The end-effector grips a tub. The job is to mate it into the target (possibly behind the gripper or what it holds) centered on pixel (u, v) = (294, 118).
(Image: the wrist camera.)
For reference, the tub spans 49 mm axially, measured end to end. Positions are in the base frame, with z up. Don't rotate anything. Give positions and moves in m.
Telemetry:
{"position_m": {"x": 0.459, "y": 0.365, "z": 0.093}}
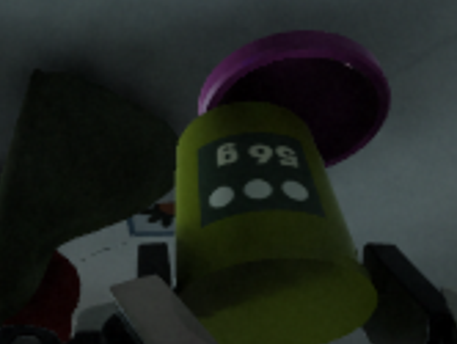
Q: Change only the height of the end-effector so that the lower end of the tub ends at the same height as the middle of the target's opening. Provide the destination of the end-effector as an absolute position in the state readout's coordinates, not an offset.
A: {"x": 0.459, "y": 0.365, "z": 0.092}
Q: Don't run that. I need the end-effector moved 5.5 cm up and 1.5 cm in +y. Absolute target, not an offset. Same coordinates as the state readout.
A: {"x": 0.459, "y": 0.380, "z": 0.148}
